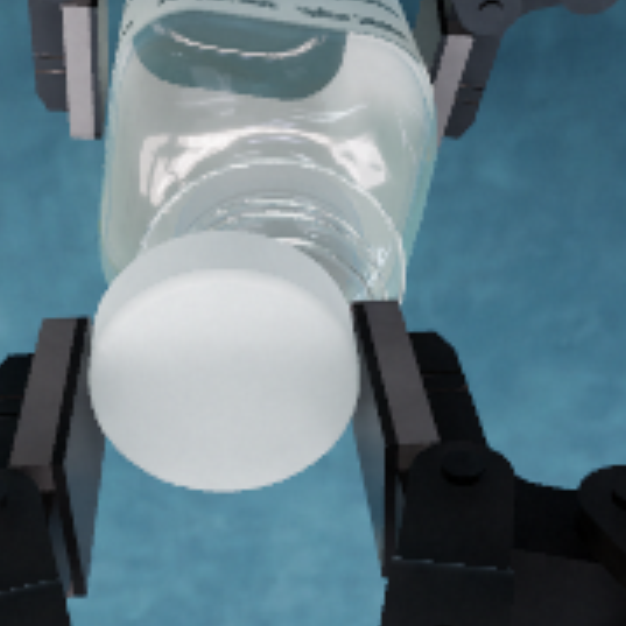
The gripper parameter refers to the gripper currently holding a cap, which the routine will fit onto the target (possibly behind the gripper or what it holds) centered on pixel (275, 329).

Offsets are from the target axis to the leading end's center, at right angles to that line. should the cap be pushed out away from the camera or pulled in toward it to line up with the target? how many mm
pushed out away from the camera, 1.0 mm

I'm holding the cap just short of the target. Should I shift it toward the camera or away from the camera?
I should shift it away from the camera.

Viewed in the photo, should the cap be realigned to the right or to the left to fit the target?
Right

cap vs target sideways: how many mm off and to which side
7.9 mm, left

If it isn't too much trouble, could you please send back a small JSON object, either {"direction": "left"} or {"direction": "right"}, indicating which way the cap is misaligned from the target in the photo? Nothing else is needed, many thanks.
{"direction": "left"}
